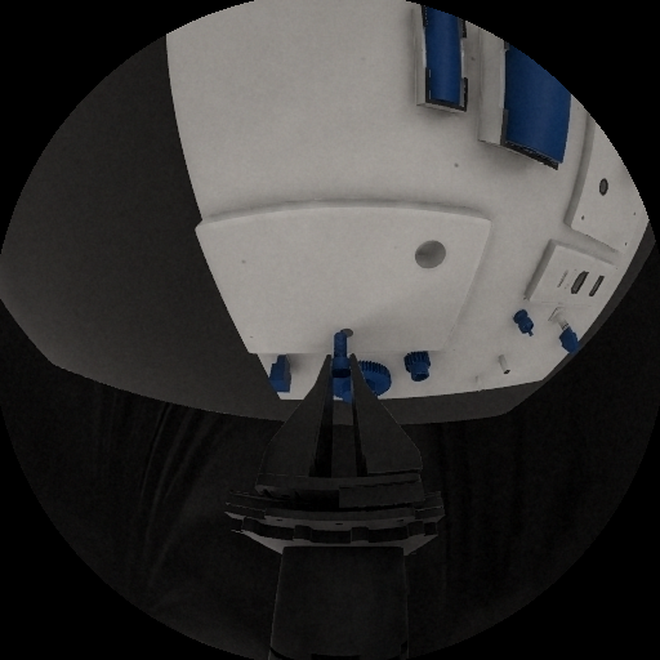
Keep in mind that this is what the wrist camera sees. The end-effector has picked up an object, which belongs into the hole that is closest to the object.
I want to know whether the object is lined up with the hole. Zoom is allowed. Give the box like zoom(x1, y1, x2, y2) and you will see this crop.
zoom(280, 290, 410, 420)
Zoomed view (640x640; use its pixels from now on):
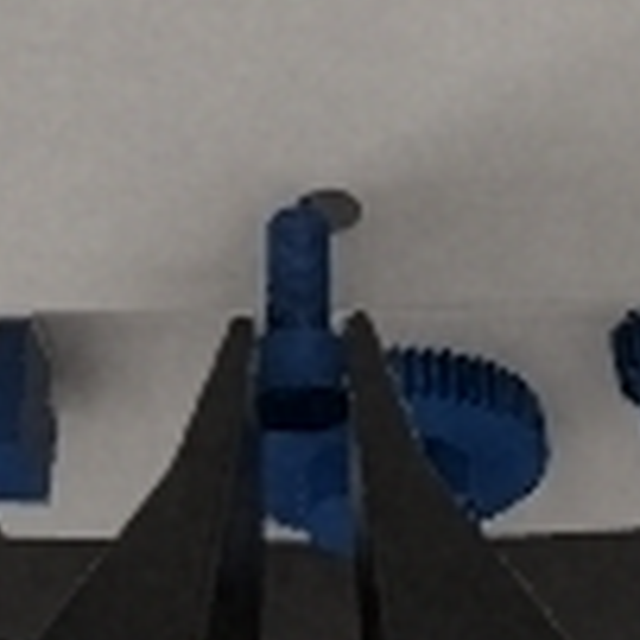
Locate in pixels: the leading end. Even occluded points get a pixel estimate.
[298, 223]
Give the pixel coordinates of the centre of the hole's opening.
[327, 212]
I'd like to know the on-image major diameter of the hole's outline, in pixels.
68
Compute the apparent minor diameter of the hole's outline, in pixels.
44
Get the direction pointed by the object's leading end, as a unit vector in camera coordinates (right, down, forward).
[0.02, -0.77, 0.64]
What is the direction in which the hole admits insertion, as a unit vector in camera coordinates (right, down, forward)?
[0.02, -0.75, 0.66]
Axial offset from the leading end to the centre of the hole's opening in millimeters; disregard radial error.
0.6 mm
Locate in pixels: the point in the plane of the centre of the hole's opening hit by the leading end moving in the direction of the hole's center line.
[298, 220]
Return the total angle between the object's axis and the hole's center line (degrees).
2
